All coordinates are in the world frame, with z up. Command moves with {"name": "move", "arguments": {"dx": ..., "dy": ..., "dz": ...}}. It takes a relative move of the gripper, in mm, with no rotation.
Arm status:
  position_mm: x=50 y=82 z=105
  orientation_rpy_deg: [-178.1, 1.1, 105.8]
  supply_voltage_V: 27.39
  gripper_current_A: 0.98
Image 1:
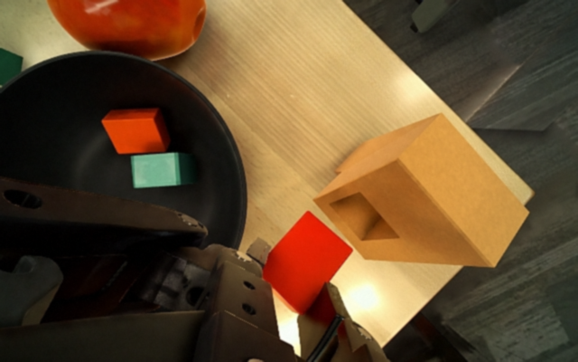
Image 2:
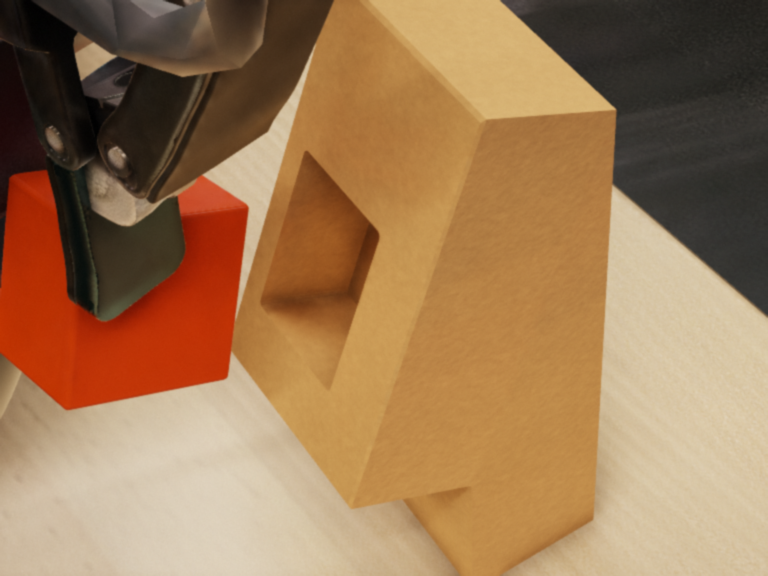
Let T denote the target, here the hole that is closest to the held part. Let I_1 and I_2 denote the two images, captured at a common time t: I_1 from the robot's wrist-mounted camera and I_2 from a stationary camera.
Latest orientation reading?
[-178.1, 1.1, 105.8]
